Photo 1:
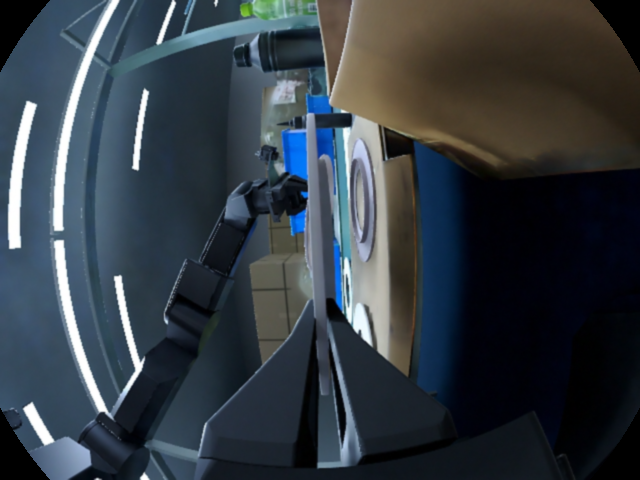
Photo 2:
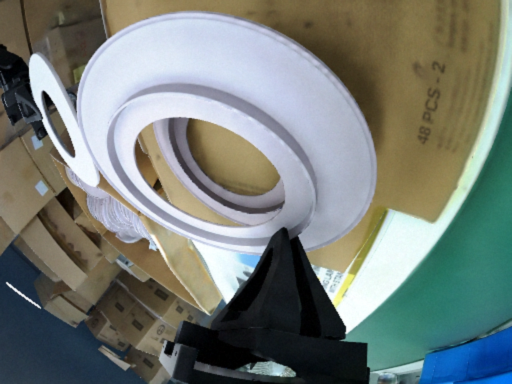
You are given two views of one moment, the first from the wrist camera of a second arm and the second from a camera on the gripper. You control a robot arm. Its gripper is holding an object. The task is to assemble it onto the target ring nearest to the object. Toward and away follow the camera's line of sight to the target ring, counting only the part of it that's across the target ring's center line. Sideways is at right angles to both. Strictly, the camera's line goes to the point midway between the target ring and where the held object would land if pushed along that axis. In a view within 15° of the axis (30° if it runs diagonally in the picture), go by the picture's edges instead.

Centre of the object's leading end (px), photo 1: (323, 214)
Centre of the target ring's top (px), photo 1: (355, 200)
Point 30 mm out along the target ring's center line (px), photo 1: (337, 201)
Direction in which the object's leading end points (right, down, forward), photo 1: [0.97, 0.12, -0.19]
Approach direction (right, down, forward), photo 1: [1.00, -0.06, 0.00]
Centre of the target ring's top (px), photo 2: (224, 157)
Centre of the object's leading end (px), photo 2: (204, 183)
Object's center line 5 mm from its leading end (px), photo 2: (201, 189)
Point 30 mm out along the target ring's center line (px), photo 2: (204, 177)
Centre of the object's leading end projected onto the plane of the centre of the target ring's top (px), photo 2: (244, 142)
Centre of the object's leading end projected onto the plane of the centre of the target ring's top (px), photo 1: (354, 212)
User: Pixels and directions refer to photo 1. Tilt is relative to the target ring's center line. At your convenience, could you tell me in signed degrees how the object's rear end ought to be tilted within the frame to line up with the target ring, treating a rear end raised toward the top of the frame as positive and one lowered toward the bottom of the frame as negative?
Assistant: -9°
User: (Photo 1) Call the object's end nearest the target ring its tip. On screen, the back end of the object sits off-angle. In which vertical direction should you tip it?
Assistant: Down
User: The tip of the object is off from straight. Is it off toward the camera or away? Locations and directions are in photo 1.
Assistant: toward
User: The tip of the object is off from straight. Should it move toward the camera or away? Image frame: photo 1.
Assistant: away
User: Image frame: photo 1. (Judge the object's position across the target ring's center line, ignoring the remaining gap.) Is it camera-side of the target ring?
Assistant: No.
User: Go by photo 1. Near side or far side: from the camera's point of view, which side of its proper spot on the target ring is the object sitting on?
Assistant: Far side
